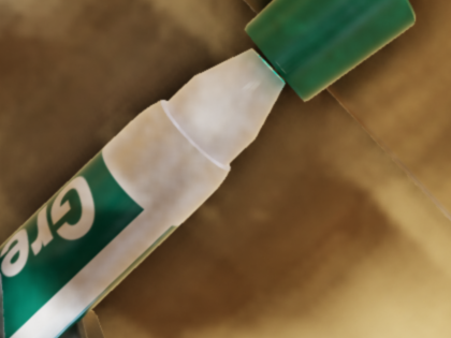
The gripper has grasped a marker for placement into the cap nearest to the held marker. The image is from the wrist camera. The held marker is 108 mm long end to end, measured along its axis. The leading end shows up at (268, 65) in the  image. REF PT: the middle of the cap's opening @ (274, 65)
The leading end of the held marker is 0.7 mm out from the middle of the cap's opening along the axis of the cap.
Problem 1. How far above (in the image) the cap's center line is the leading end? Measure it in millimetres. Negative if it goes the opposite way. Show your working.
Leading end at (268, 65), cap at (274, 65)
Gap along the axis ≈ 0.7 mm
Pushed straight in, it lands at (272, 62)
Its miss has a component of 3.6 px up in the image
Scale that way ≈ 6.0 px/mm
Offset = 3.6 / 6.0 = 0.6 mm
Final answer: 0.6

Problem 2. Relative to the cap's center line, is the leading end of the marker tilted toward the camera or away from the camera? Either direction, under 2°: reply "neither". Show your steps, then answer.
Leading end at (268, 65)
50 mm back along its center line: (50, 274)
If it were straight, that would be at (34, 258)
The difference has a component of 0.4 px away from the camera
At about 2.96 px/mm, that's 0.4 / 2.96 = 0.1 mm
Its tail end leans asin(0.1 / 50) = 0° that way
Final answer: neither

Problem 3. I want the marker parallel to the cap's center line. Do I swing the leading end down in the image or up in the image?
down

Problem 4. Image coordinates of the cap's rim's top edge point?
(246, 31)

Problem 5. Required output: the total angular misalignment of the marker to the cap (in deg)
4°
